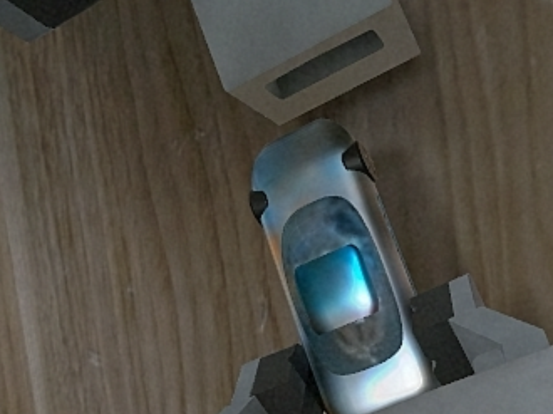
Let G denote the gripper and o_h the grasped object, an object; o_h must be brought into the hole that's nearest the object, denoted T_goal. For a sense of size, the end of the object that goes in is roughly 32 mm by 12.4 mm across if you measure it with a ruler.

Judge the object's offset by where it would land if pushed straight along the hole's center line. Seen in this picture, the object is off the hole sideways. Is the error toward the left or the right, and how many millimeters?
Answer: Toward the left, 14.1 mm
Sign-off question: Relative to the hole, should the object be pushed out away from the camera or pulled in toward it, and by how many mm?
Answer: Out away from the camera, 3.5 mm
